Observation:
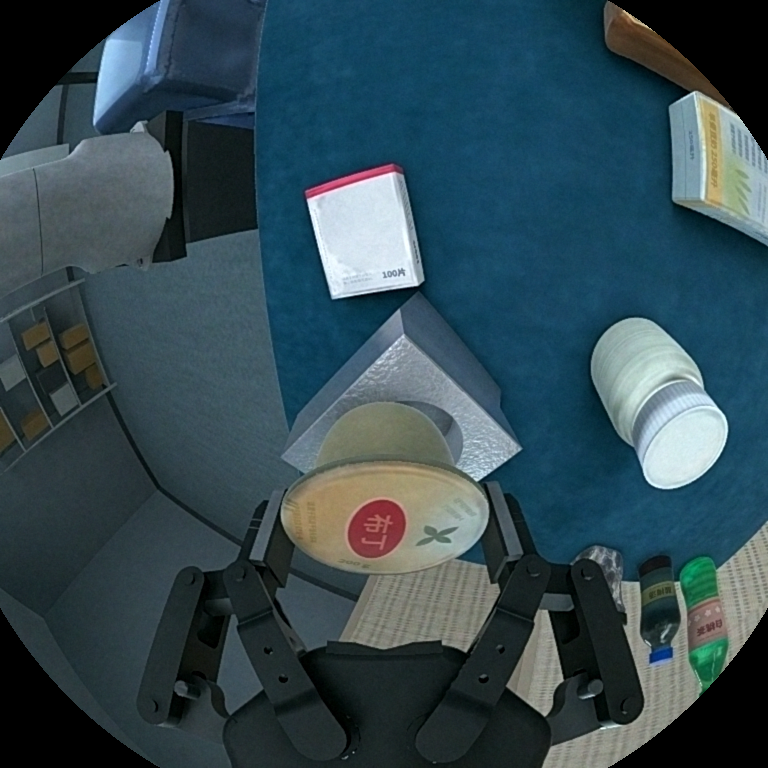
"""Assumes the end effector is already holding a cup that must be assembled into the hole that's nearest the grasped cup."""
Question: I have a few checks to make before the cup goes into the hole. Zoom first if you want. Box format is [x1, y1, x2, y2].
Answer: [170, 280, 470, 580]
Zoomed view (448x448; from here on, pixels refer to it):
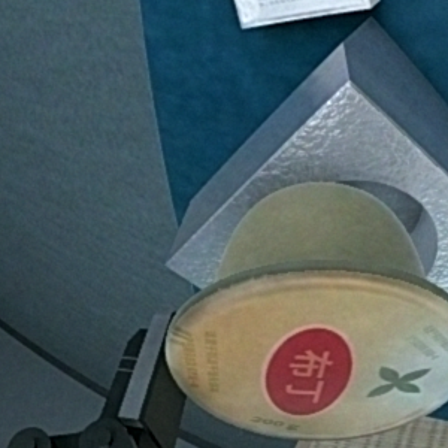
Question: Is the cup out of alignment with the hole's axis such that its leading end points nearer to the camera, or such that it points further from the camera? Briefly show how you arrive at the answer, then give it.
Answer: If it were straight, the cup would be seen about 40° from end-on
It's seen about 41° from end-on
Its tail end leans 41 - 40 = 1° further from the camera, so its leading end points nearer to the camera
So: Nearer
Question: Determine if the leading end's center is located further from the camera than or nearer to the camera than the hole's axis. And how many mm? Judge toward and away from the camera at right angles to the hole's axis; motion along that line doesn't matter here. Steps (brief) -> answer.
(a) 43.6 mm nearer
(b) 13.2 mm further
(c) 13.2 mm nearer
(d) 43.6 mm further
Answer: Leading end at (319, 248), hole at (352, 254)
Gap along the axis ≈ 11.5 mm
Pushed straight in, it lands at (319, 226)
Its miss has a component of 28.8 px nearer to the camera
Scale that way ≈ 2.19 px/mm
Offset = 28.8 / 2.19 = 13.2 mm
So: c
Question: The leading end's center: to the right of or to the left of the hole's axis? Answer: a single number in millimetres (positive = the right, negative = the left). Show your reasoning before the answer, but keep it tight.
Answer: Leading end at (319, 248), hole at (352, 254)
Gap along the axis ≈ 11.5 mm
Pushed straight in, it lands at (319, 226)
Its miss has a component of 31.4 px to the left
Scale that way ≈ 2.83 px/mm
Offset = 31.4 / 2.83 = 11.1 mm
So: -11.1
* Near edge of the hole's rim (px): (351, 180)
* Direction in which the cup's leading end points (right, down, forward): [-0.01, -0.50, 0.87]
